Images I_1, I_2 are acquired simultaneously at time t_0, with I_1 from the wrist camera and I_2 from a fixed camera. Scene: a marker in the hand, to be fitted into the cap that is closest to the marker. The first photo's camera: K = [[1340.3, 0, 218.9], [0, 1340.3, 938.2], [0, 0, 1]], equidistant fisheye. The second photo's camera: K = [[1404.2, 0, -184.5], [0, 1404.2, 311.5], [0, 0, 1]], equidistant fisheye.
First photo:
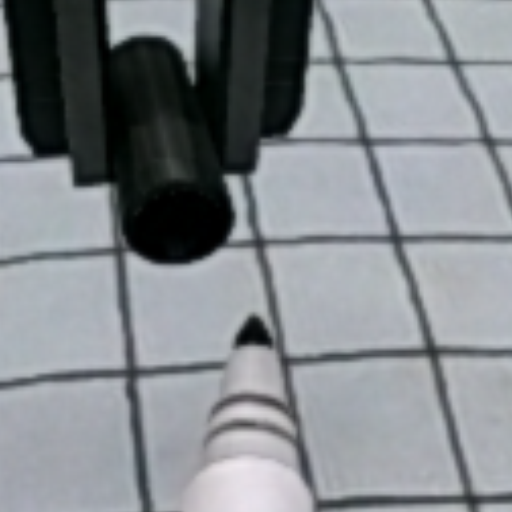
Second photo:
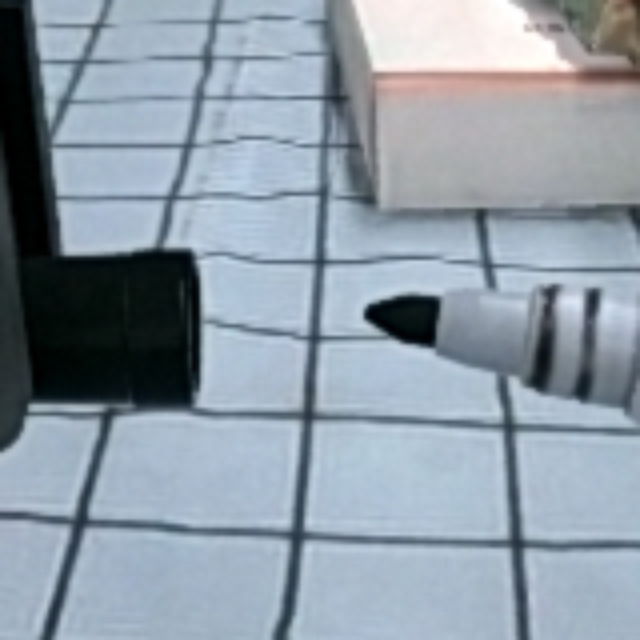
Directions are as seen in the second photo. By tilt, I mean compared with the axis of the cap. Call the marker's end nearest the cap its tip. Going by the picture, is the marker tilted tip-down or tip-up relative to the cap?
tip-up
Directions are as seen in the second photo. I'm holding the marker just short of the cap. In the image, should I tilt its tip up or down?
Down
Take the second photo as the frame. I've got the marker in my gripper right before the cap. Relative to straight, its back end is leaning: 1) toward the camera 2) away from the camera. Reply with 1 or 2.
1
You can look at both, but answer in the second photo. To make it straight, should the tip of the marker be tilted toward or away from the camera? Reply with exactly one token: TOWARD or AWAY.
TOWARD
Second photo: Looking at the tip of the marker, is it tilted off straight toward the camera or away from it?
Away
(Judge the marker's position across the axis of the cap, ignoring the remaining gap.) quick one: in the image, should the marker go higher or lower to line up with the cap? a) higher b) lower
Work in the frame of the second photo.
b
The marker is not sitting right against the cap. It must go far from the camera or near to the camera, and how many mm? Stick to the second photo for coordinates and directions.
Near to the camera, by 8.4 mm.
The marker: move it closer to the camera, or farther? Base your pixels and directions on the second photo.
Closer
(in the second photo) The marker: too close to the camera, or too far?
Too far
